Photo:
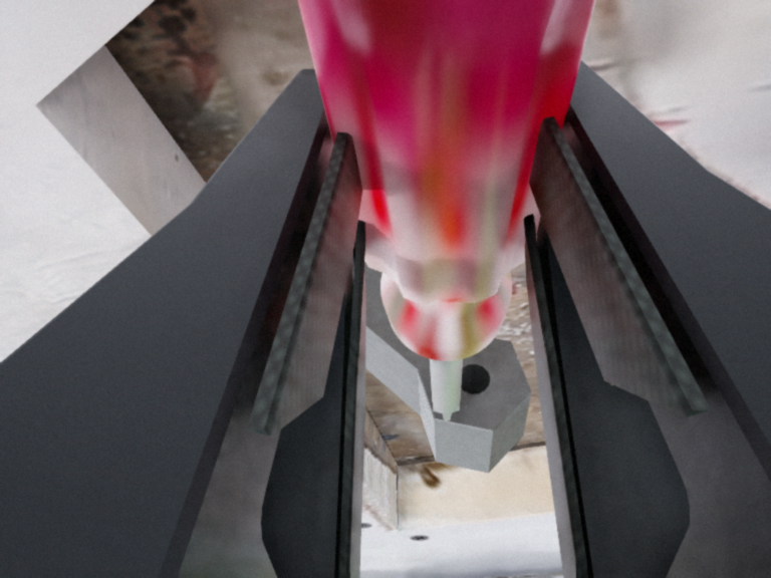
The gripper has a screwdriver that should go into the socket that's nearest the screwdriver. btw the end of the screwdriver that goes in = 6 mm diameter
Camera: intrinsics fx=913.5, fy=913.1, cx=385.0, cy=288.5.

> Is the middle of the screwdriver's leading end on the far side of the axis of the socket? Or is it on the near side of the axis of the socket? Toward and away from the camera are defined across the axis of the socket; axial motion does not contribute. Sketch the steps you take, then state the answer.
Leading end at x=446, y=411, socket at x=473, y=379
Gap along the axis ≈ 1.5 mm
Pushed straight in, it lands at x=446, y=414
Its miss has a component of 35.9 px to the near side
Scale that way ≈ 4.03 px/mm
Offset = 35.9 / 4.03 = 8.9 mm
=> near side
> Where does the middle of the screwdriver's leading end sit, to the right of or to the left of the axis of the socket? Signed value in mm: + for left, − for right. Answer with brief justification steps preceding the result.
Leading end at x=446, y=411, socket at x=473, y=379
Gap along the axis ≈ 1.5 mm
Pushed straight in, it lands at x=446, y=414
Its miss has a component of 26.6 px left
Scale that way ≈ 4.39 px/mm
Offset = 26.6 / 4.39 = 6.1 mm
=> 6.1
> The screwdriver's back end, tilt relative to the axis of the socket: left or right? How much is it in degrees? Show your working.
Leading end at x=446, y=411
50 mm back along its center line: x=446, y=349
If it were straight, that would be at x=444, y=300
The difference has a component of 2.9 px right
At about 5.71 px/mm, that's 2.9 / 5.71 = 0.5 mm
Its back end leans asin(0.5 / 50) = 1° that way, so its leading end points left
=> right, 1°
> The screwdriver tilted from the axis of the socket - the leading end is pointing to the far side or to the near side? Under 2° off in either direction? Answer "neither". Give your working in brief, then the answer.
If it were straight, the screwdriver would be seen about 23° from end-on
It's seen about 12° from end-on
Its back end leans 23 - 12 = 11° to the near side, so its leading end points to the far side
=> far side
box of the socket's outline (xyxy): [457, 364, 490, 393]
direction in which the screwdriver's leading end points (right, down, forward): [0.06, 0.34, 0.94]
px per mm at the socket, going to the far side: 3.9
